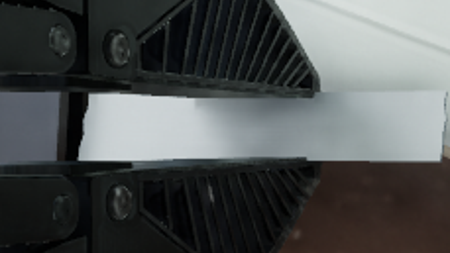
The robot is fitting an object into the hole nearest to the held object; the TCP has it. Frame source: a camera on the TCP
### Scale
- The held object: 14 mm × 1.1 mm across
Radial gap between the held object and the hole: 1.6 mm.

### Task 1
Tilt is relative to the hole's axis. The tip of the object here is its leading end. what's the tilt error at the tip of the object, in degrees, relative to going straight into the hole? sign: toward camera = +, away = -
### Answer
-2°

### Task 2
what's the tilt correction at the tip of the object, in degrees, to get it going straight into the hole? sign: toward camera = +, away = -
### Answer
+2°

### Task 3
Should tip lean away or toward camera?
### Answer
toward

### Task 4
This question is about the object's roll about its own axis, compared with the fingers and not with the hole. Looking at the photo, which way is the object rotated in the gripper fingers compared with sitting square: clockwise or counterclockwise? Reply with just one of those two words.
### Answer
clockwise

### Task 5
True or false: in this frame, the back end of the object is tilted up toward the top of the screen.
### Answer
False
